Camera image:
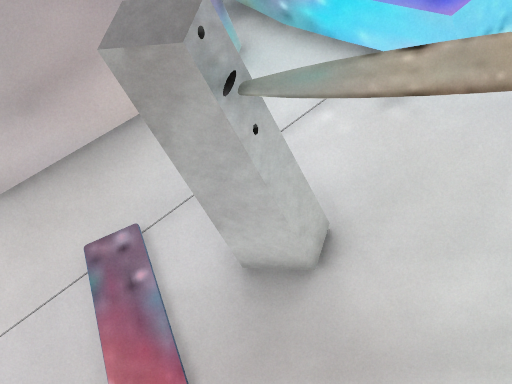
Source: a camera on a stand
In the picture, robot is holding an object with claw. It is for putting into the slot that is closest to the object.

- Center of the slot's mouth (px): (229, 83)
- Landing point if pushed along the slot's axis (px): (231, 89)
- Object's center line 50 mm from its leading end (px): (379, 74)
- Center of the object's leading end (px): (239, 88)

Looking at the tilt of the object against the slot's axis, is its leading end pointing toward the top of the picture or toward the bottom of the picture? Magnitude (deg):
Down, 2°

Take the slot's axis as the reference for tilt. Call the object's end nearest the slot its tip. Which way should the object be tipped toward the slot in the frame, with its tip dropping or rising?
rising
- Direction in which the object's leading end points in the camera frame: [-0.92, 0.05, 0.38]
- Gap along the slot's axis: 3 mm

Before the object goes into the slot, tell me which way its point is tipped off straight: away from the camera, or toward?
Toward
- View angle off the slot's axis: 61°
